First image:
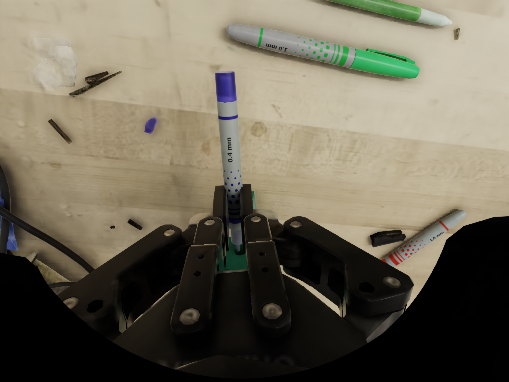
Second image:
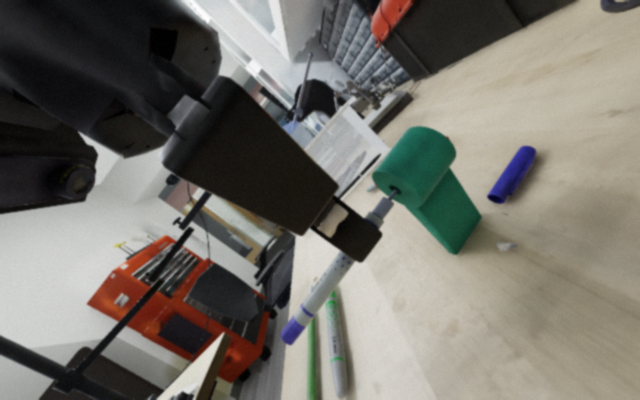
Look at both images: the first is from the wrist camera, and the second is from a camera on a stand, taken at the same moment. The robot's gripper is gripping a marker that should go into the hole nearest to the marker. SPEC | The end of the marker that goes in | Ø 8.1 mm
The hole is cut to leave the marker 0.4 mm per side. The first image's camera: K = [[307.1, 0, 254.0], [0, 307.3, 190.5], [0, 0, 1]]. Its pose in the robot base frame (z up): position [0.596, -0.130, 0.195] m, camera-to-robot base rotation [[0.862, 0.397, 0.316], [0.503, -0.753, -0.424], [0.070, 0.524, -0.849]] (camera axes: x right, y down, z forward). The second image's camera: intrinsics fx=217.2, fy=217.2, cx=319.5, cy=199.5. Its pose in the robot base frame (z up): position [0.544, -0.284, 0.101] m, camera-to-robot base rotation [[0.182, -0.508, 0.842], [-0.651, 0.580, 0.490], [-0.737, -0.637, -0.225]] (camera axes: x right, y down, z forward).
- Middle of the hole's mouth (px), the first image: [240, 250]
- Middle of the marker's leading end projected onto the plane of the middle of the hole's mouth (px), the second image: [396, 189]
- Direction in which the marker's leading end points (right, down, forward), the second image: [0.60, -0.80, 0.01]
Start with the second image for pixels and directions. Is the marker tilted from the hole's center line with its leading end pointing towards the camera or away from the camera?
Towards
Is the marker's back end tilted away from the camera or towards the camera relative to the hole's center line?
Away
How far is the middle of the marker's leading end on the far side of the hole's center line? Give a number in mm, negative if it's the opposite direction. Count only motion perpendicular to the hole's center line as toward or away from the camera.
-1.5
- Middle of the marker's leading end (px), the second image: [396, 189]
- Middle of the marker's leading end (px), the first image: [238, 251]
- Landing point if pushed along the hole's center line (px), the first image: [238, 251]
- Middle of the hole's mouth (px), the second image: [395, 190]
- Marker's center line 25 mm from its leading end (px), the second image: [372, 222]
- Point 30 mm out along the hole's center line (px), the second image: [366, 227]
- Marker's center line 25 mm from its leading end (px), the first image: [235, 219]
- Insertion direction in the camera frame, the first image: [0.14, 0.84, 0.53]
